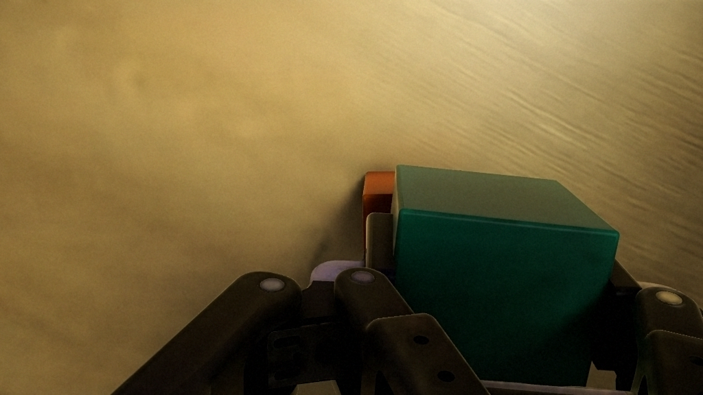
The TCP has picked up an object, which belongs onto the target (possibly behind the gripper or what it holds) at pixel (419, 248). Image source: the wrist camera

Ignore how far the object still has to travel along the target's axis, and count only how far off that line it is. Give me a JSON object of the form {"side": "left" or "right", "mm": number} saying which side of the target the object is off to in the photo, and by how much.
{"side": "right", "mm": 15}

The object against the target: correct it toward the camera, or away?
away

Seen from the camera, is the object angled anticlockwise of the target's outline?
No

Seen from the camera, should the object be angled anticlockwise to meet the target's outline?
Yes
